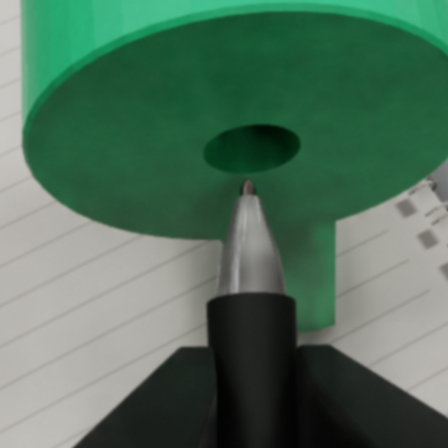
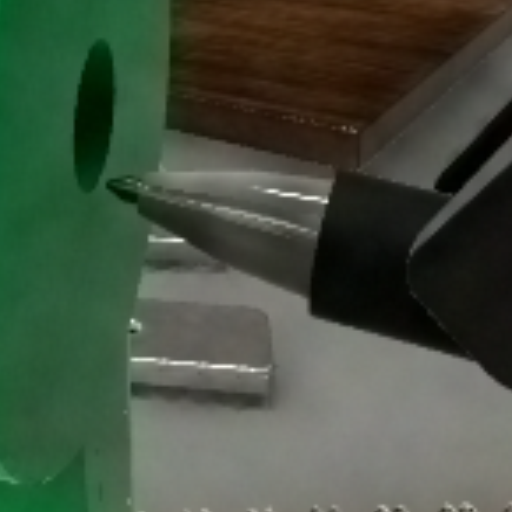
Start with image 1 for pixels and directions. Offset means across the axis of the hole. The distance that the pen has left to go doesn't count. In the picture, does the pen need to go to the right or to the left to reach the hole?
It needs to go to the right.

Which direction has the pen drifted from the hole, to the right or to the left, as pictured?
It has drifted to the left.

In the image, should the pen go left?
No

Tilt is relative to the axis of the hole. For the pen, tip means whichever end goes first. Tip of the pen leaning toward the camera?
Yes

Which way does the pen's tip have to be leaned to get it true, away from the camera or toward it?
Away

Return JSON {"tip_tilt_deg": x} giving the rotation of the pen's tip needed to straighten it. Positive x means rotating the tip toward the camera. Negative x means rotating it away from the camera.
{"tip_tilt_deg": -5}

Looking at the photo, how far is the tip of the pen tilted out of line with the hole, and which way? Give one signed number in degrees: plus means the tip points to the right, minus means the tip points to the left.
5°

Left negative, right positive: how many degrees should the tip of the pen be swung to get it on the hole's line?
-5°

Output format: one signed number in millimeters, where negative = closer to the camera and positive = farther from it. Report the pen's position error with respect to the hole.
5
